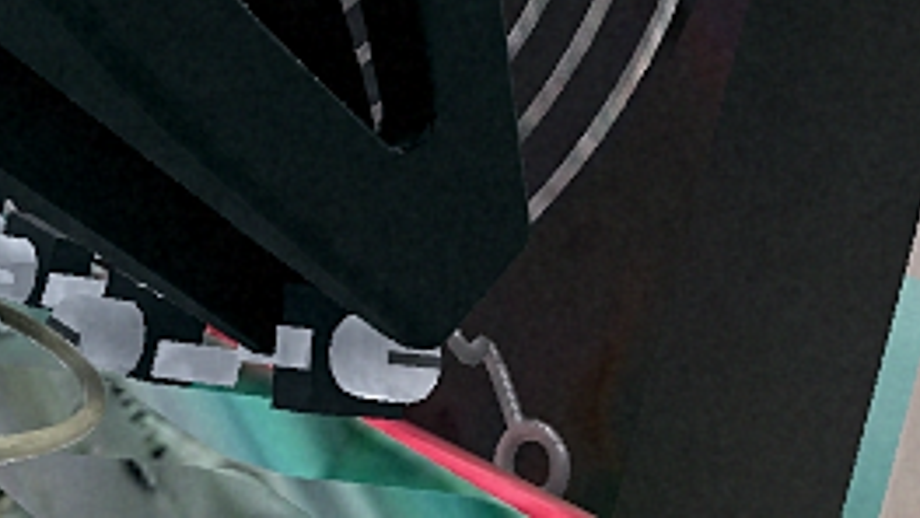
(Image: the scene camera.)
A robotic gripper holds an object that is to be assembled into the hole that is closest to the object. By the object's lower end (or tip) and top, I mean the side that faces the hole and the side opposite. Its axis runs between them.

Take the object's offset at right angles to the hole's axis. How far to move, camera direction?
3 mm toward the camera.
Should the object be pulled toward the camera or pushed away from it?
pulled
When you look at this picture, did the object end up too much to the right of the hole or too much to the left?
right
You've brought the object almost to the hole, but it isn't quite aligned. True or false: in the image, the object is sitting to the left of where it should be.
False
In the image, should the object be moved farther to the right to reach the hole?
No
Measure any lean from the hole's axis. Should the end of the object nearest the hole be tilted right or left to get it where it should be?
left
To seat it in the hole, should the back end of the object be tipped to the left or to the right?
right
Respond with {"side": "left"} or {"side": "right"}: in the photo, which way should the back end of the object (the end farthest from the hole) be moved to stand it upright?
{"side": "right"}
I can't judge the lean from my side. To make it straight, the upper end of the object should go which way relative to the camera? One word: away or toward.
toward
